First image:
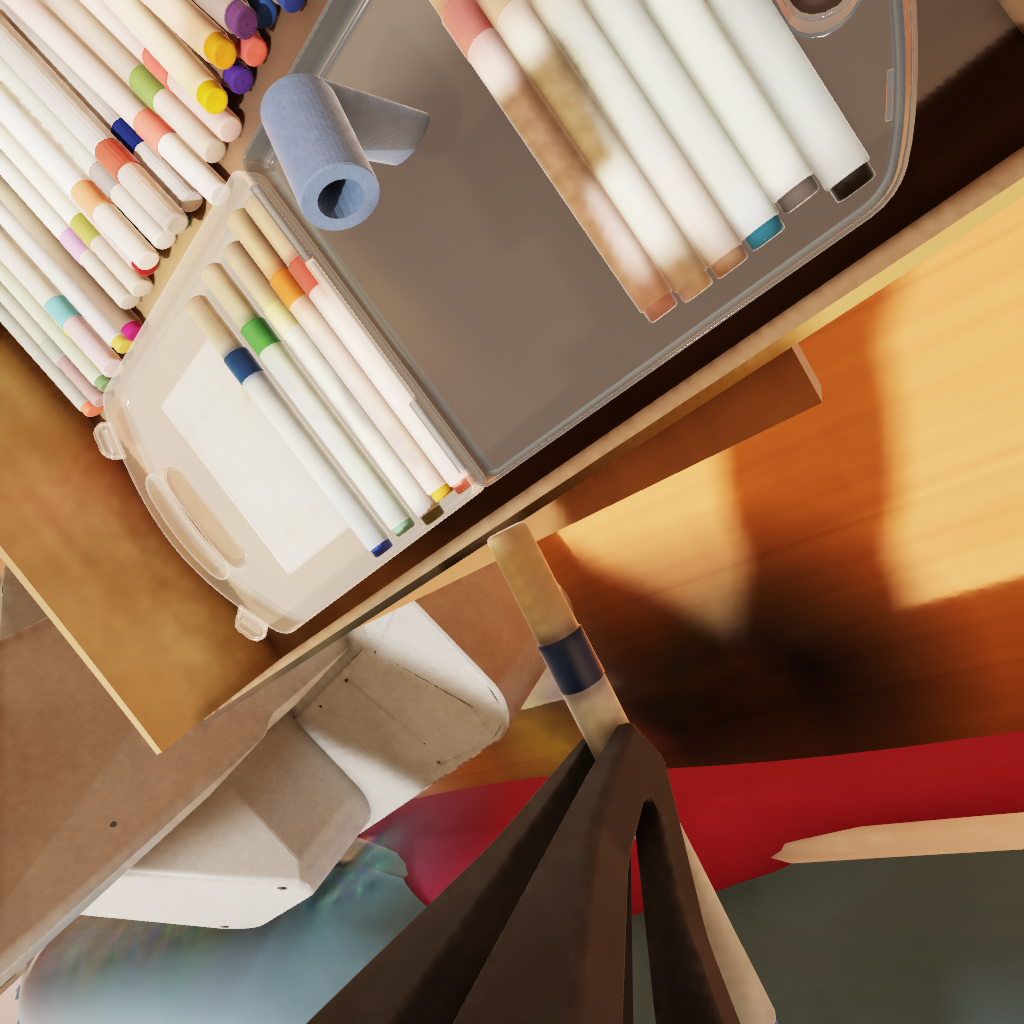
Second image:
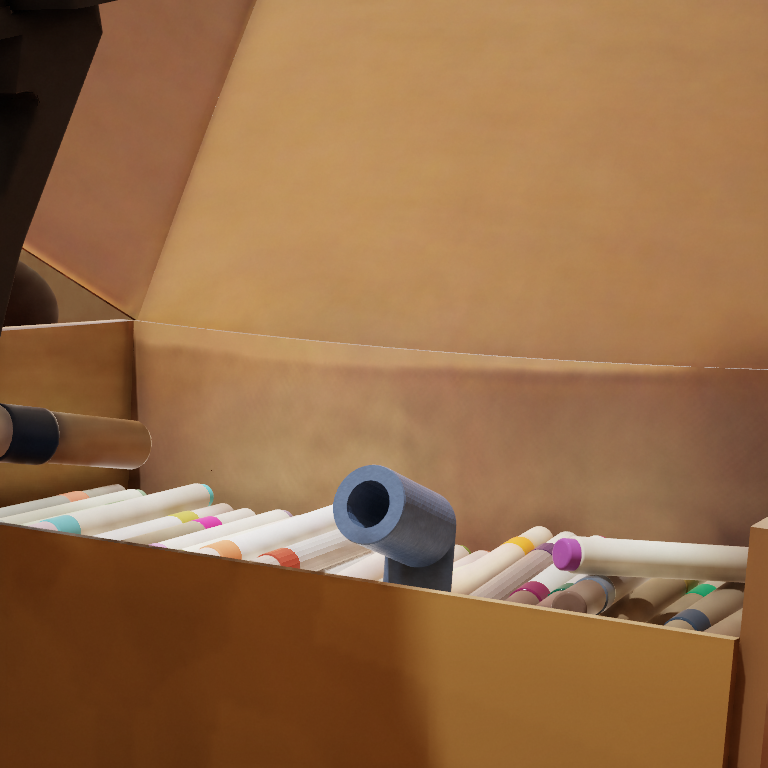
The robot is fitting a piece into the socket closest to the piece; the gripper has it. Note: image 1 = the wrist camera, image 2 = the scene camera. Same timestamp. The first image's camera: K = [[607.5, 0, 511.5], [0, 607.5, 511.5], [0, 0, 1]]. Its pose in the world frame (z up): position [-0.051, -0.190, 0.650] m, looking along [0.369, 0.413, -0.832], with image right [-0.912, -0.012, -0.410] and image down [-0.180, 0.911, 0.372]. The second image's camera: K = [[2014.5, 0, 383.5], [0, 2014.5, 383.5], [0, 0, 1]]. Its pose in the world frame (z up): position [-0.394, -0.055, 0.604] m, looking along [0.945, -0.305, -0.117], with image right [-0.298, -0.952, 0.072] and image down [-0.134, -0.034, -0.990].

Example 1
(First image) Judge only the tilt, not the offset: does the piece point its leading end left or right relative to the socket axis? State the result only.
Left
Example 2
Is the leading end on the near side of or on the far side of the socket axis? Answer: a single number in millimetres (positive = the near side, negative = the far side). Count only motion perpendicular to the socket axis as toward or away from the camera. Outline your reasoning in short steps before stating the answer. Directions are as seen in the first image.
The first image: leading end at [505, 529], socket at [341, 199]
The second image: leading end at [135, 445], socket at [368, 504]
Let g be the gap along the axis, d the offset away from the first image's camera, and s the offset to the right in the first image
s ≈ 1.8 mm
In the first image it looks 70.1 mm out along the axis: 0.74 g + 0.68 d = 70.1
In the second image it looks 9.0 mm across the axis (down is positive): 0.92 d + 0.39 s = 9.0
Solving: g = 86.4 mm, d = 9.0 mm
=> -9.0
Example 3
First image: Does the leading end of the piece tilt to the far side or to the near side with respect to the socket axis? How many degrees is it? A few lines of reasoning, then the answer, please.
If it were straight, the piece would be seen about 79° from end-on
It's seen about 92° from end-on
Its tail end leans 92 - 79 = 13° to the far side, so its leading end points to the near side
=> 13 degrees to the near side
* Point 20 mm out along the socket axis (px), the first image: [372, 266]
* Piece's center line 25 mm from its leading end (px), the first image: [556, 630]
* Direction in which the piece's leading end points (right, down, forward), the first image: [-0.45, -0.89, -0.01]
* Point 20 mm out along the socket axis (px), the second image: [326, 484]
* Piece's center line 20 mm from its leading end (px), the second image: [63, 438]
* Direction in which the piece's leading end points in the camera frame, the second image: [0.59, 0.09, 0.80]
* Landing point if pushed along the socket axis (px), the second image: [345, 535]
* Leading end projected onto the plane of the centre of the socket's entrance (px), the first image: [360, 222]
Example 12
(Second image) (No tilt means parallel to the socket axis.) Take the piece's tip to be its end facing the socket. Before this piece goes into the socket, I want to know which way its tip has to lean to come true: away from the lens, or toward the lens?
Away from the lens
